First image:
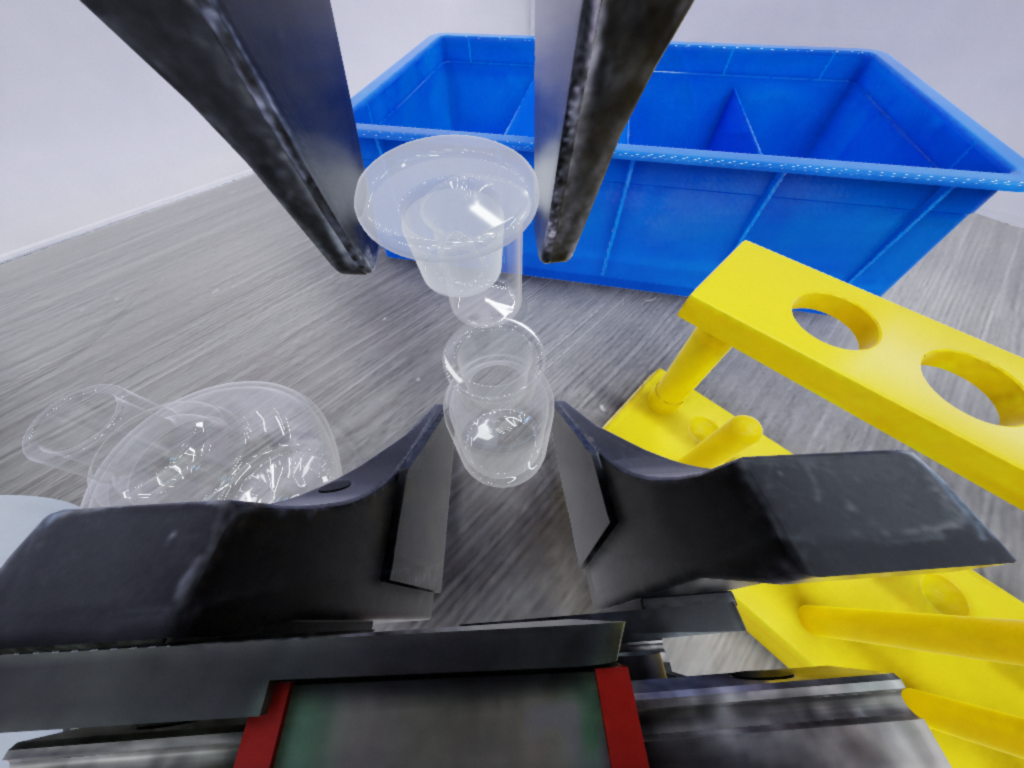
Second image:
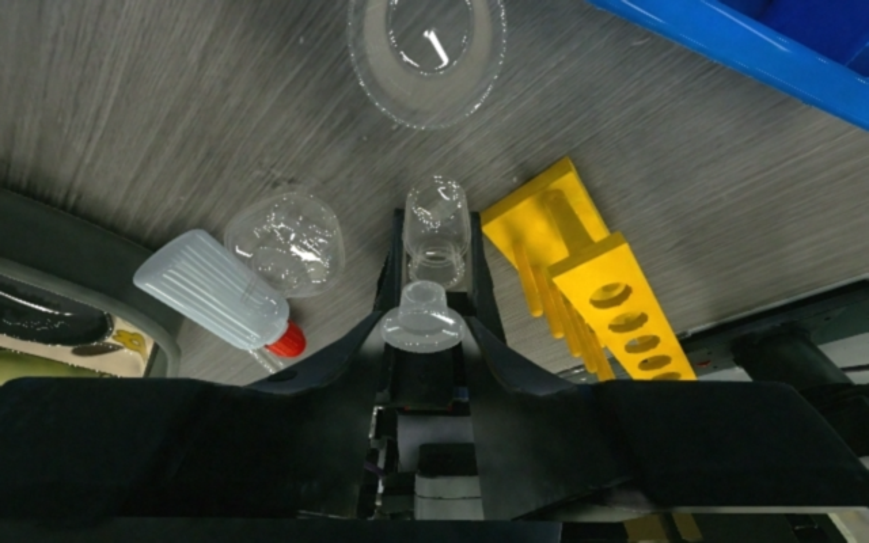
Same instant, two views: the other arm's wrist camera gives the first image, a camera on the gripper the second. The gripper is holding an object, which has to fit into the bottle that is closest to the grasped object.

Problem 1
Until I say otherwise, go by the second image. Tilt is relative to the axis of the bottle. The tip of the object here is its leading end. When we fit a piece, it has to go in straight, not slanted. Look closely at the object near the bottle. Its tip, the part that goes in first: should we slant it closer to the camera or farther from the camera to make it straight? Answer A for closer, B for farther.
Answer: B

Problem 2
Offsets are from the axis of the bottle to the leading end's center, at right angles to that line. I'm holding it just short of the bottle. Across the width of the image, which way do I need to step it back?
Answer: To the right.

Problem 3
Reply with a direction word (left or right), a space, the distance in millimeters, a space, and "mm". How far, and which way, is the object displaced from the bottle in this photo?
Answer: left 6.6 mm

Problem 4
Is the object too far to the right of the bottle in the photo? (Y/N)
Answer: N

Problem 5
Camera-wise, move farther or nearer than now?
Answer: Farther

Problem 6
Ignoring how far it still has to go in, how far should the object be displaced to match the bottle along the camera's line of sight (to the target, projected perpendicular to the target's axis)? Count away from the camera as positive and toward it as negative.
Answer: +10.0 mm
